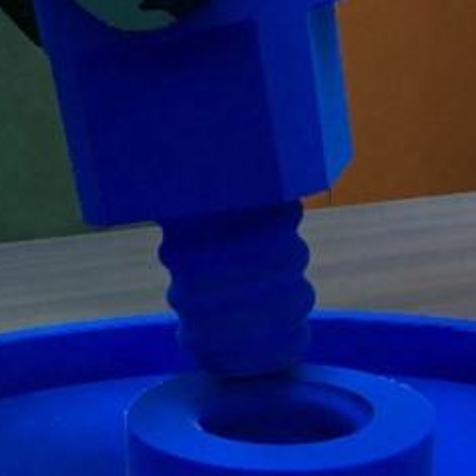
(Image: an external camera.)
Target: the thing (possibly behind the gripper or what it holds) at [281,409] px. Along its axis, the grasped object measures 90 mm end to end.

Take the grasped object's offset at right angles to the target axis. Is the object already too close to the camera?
No

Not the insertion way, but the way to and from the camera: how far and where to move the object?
16.5 mm closer to the camera

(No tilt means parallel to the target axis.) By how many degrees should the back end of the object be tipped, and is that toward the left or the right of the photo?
9.2°, toward the right.

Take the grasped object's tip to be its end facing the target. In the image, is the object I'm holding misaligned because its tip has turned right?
Yes

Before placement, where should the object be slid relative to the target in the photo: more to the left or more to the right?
It should be slid more to the right.
